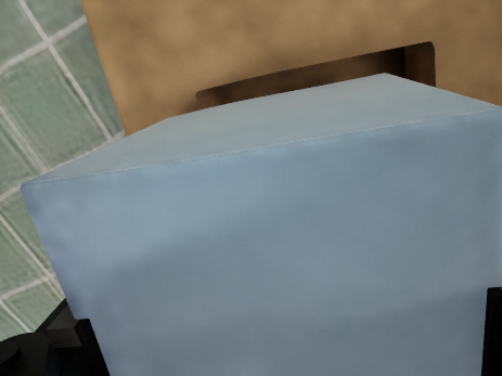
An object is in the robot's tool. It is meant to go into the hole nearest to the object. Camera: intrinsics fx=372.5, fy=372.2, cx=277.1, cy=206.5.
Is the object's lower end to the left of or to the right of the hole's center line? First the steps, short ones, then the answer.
Leading end at [291, 203], hole at [326, 182]
Gap along the axis ≈ 6.4 mm
Pushed straight in, it lands at [292, 196]
Its miss has a component of 34.7 px to the left
Scale that way ≈ 2.87 px/mm
Offset = 34.7 / 2.87 = 12.1 mm
=> Left
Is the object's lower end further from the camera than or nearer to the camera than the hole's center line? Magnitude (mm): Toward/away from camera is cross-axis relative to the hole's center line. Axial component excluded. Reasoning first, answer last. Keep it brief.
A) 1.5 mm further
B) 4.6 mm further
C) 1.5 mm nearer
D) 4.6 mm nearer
Leading end at [291, 203], hole at [326, 182]
Gap along the axis ≈ 6.4 mm
Pushed straight in, it lands at [292, 196]
Its miss has a component of 12.5 px further from the camera
Scale that way ≈ 2.69 px/mm
Offset = 12.5 / 2.69 = 4.6 mm
=> B
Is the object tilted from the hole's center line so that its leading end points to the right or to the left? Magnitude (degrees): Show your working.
Leading end at [291, 203]
50 mm back along its center line: [286, 287]
If it were straight, that would be at [284, 291]
The difference has a component of 1.9 px to the right
At about 4.68 px/mm, that's 1.9 / 4.68 = 0.4 mm
Its rear end leans asin(0.4 / 50) = 0° that way
=> 0°
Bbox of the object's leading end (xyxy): [164, 72, 403, 303]
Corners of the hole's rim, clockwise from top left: [193, 87], [434, 40], [440, 264], [245, 287]
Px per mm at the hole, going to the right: 2.9
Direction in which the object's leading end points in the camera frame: [0.06, -0.37, 0.93]
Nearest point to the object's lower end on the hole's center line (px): [327, 189]
